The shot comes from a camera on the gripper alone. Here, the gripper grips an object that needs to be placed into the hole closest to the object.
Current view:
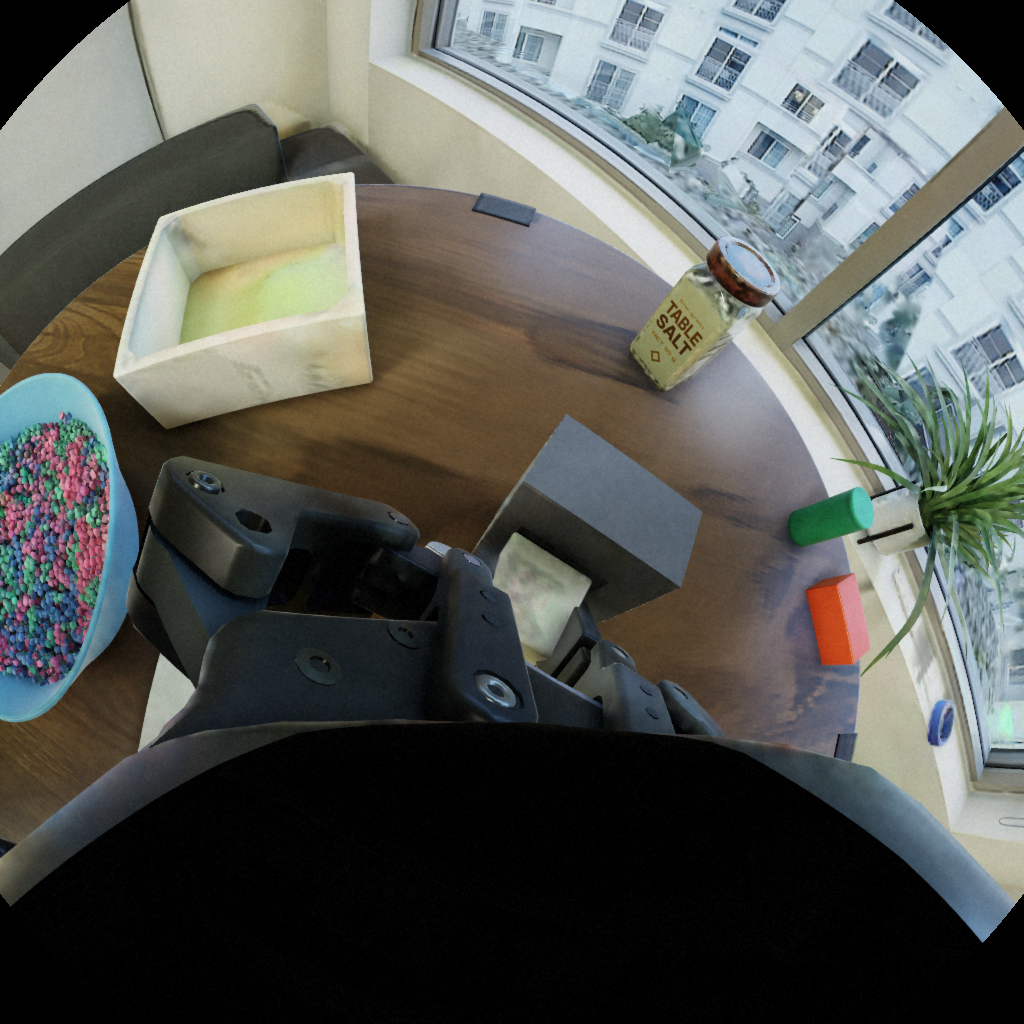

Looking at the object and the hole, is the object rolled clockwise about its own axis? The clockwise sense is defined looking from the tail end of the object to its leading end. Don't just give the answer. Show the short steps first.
Across its leading end, its midline runs from (504, 547) to (577, 592)
Matched to the hole, that would run from (505, 545) to (575, 593)
So it's rolled about 5° anticlockwise
Answer: no

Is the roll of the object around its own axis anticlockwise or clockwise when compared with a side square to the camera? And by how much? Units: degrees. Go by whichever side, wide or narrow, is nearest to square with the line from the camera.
5° clockwise

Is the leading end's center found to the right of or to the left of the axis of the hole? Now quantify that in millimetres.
1.6 mm left

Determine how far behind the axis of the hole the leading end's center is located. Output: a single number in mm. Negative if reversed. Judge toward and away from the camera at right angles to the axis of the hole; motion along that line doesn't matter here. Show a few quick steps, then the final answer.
Leading end at (541, 570), hole at (545, 571)
Gap along the axis ≈ 3.0 mm
Pushed straight in, it lands at (544, 563)
Its miss has a component of 6.4 px toward the viewer
Scale that way ≈ 1.29 px/mm
Offset = 6.4 / 1.29 = 5.0 mm
Answer: -5.0

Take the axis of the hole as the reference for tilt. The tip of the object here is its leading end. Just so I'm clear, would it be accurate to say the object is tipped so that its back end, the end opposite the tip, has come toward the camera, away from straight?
No

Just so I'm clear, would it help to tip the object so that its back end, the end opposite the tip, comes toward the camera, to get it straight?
Yes

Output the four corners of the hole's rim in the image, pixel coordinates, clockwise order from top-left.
(521, 525), (609, 583), (564, 607), (491, 560)

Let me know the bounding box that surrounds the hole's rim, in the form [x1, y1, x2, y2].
[491, 525, 609, 607]

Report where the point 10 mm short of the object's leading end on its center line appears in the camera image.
(527, 593)

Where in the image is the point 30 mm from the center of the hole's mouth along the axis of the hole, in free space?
(507, 641)

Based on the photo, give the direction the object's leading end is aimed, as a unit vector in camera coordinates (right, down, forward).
[0.49, -0.72, 0.49]

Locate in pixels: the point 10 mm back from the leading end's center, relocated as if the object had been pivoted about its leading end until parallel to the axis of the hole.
(528, 593)
